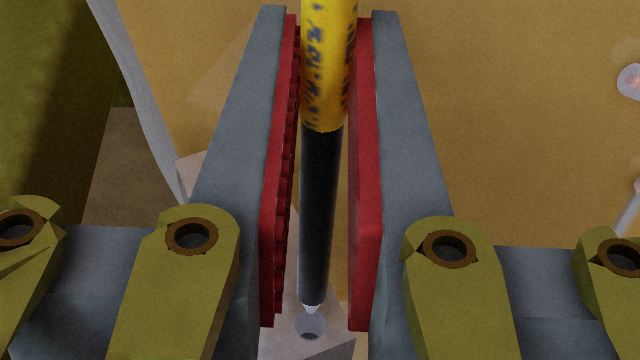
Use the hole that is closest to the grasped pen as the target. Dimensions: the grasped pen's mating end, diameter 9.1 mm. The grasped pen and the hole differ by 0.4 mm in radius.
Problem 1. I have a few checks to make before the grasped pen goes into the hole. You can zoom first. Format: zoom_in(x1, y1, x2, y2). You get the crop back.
zoom_in(230, 250, 340, 360)
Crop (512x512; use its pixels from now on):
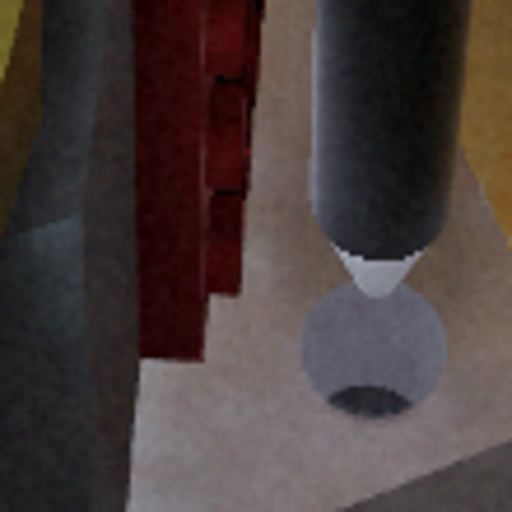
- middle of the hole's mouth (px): [373, 347]
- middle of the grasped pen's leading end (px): [376, 288]
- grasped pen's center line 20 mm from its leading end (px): [384, 150]
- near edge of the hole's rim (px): [368, 418]
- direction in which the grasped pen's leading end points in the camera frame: [-0.04, 0.58, 0.81]
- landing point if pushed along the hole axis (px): [375, 294]

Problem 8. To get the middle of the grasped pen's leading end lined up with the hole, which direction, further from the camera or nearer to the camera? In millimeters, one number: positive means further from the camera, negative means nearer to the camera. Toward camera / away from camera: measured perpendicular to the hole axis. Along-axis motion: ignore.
-3.7

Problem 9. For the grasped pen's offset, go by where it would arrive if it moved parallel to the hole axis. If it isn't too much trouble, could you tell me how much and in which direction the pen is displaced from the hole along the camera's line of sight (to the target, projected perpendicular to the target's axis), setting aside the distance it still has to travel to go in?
3.7 mm away from the camera

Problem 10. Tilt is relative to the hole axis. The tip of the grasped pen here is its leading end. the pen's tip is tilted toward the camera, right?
yes
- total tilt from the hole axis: 3 deg
